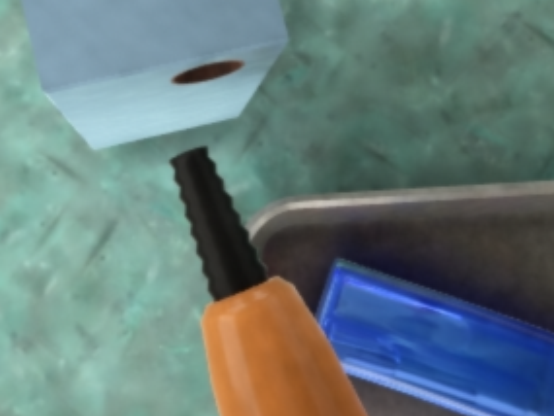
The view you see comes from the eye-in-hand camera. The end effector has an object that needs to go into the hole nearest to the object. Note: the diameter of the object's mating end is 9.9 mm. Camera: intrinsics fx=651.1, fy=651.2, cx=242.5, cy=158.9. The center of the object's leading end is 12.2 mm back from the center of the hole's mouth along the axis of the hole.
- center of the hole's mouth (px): (207, 72)
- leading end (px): (187, 152)
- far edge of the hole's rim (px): (208, 80)
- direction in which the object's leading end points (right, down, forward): [-0.37, -0.92, 0.15]
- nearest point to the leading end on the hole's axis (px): (225, 144)
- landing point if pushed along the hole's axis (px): (169, 79)
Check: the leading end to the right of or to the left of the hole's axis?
left
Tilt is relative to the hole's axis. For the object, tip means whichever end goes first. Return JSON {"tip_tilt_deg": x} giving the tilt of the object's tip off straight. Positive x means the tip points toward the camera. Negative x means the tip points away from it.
{"tip_tilt_deg": -5}
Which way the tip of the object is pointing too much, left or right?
It points too much to the left.
